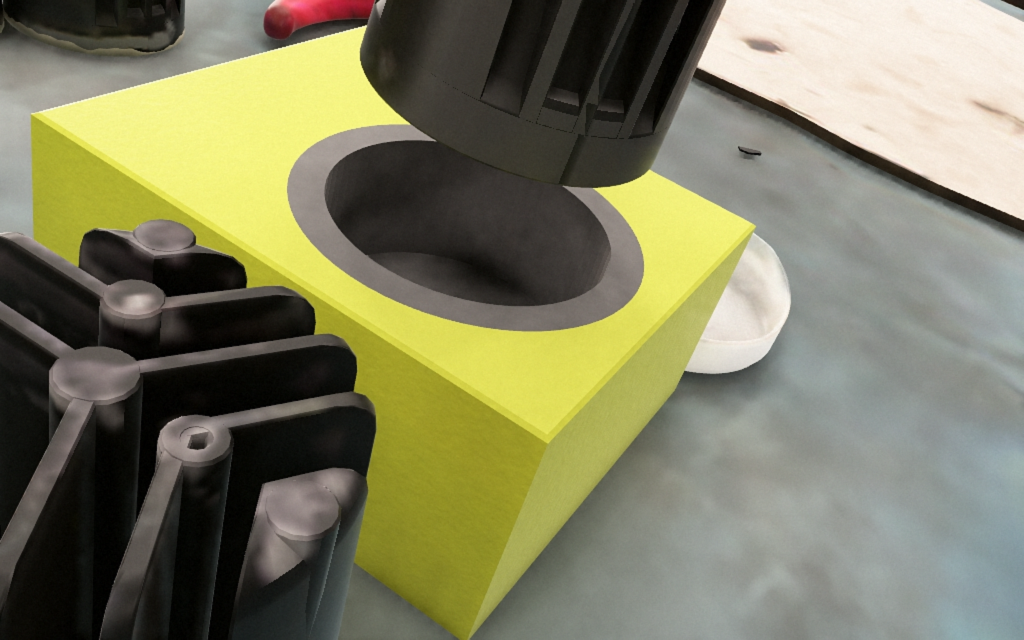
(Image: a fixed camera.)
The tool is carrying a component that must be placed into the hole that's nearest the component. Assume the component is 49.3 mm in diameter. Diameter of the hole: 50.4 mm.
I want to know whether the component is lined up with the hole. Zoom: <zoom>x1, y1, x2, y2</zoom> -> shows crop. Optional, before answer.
<zoom>200, 0, 810, 610</zoom>
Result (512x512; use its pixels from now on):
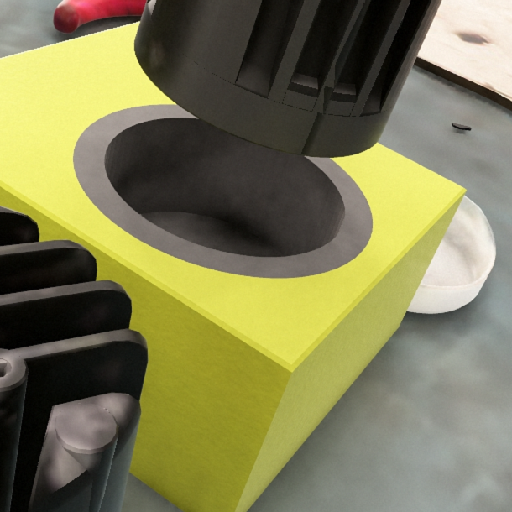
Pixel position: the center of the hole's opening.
[228, 180]
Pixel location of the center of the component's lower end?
[261, 82]
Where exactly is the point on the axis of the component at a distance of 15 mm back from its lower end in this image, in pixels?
[289, 8]
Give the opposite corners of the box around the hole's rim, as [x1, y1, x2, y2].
[105, 117, 344, 256]
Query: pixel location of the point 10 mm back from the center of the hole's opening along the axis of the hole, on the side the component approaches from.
[240, 138]
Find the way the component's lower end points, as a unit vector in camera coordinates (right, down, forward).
[-0.33, 0.74, 0.58]
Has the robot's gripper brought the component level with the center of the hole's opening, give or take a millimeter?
no
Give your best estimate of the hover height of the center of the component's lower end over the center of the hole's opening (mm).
22.4 mm
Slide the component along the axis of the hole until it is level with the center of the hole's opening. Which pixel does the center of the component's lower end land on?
[232, 181]
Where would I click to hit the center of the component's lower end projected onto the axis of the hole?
[257, 81]
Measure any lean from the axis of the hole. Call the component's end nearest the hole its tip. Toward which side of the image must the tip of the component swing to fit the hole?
Right
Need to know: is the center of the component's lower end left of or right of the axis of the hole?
right
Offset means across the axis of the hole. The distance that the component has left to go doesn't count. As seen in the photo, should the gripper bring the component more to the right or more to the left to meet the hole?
It should bring it more to the left.
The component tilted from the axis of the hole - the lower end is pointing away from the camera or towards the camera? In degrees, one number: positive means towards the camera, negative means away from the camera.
-0.6
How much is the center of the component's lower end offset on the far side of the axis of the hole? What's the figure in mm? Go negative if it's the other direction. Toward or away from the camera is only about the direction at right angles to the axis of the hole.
0.0
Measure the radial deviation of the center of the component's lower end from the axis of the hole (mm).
0.9 mm
